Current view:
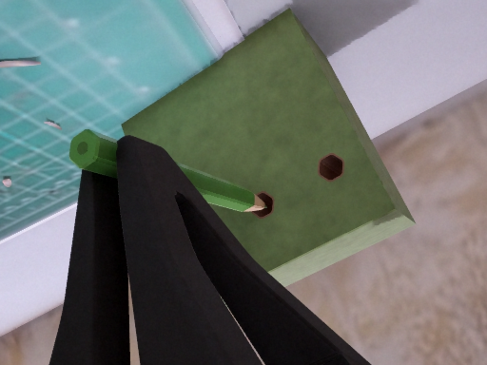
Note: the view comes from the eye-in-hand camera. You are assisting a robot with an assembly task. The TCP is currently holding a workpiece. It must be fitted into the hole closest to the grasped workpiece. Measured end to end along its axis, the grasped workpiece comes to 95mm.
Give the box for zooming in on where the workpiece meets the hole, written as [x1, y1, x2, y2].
[220, 180, 320, 280]
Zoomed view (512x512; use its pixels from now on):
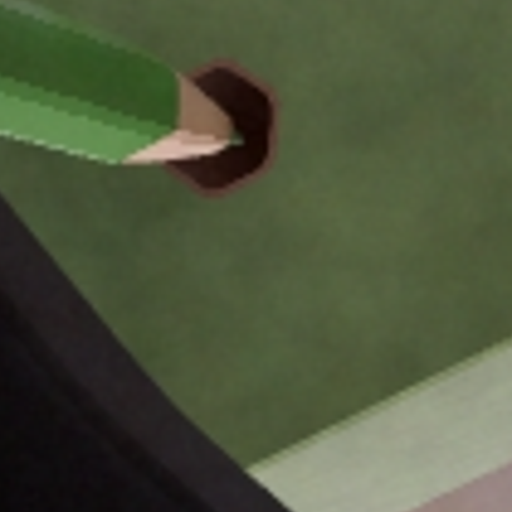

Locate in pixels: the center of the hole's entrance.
(217, 128)

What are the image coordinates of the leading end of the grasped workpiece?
(240, 139)

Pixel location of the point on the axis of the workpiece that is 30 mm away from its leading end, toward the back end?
(52, 79)

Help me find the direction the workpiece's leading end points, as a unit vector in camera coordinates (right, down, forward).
[0.42, 0.16, 0.89]

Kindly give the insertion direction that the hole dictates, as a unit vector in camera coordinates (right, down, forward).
[0.43, 0.16, 0.89]

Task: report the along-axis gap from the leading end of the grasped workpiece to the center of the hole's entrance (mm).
7 mm

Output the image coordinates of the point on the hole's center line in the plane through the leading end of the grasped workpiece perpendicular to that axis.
(179, 116)

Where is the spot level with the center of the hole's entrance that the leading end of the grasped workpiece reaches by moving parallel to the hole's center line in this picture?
(277, 151)

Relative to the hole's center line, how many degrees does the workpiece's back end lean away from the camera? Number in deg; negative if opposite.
-1

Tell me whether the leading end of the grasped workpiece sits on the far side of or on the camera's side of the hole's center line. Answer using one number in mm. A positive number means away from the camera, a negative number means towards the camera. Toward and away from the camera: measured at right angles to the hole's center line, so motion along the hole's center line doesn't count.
-5

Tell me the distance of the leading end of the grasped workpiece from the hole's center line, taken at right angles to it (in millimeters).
5 mm
